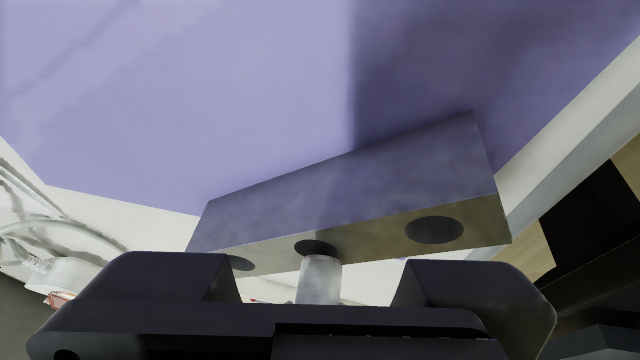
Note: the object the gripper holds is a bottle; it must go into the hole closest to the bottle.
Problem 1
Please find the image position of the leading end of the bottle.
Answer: x=322, y=260

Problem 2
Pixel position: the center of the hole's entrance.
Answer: x=315, y=250

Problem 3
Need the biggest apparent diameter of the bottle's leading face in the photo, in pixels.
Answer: 40 px

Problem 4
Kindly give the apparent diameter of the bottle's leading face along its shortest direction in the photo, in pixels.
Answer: 12 px

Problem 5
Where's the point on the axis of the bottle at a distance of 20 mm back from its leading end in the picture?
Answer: x=317, y=296

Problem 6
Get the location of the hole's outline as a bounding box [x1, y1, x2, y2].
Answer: [293, 239, 337, 260]

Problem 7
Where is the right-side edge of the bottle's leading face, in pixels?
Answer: x=342, y=263

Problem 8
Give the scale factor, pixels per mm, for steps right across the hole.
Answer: 1.8

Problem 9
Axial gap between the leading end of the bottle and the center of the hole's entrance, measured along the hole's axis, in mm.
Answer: 1.8 mm

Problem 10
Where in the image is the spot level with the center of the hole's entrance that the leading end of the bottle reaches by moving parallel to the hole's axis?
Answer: x=322, y=257

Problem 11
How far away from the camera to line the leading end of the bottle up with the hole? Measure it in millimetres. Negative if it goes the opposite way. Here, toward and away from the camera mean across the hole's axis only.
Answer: -8.1

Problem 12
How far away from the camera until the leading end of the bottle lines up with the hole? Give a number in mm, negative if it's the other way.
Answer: -8.1

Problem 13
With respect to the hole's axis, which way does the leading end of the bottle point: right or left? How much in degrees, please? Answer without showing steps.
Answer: Left, 1 degree

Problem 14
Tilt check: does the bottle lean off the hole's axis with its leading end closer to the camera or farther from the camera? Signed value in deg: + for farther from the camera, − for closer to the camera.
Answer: -6
